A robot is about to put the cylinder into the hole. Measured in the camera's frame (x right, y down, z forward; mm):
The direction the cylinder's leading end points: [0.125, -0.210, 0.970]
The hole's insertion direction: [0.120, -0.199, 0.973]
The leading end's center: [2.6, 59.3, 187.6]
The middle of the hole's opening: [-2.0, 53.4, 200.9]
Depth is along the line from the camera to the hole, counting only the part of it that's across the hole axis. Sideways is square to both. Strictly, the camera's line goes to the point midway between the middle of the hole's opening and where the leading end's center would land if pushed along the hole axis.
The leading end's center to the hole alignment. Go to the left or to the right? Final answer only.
Left
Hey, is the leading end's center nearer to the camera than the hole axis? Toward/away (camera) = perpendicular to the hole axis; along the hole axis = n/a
No
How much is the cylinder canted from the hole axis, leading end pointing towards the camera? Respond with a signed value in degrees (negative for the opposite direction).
0.7
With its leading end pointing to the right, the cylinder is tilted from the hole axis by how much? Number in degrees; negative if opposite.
0.1
